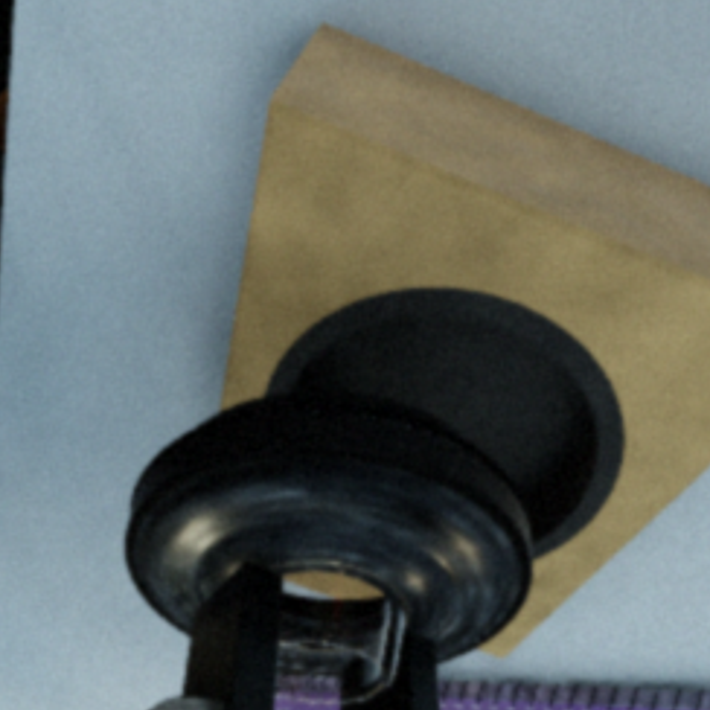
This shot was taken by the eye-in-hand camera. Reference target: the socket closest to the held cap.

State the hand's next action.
Tilt the held cap's tail end 9.6° left and 3.8° closer to the camera, pivoting on its leading end. Shift the held cap 18.0 mm right and 15.3 mm farther from the camera. Then guide it straight in.
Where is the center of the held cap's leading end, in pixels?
(329, 527)
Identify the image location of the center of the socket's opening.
(429, 462)
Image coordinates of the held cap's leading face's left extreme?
(159, 507)
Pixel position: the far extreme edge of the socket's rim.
(397, 558)
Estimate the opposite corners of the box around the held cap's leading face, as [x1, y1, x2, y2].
[159, 391, 507, 613]
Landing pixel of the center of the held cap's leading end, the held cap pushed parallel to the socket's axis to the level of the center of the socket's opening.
(371, 395)
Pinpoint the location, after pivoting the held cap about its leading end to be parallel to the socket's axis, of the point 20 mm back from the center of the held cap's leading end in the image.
(305, 604)
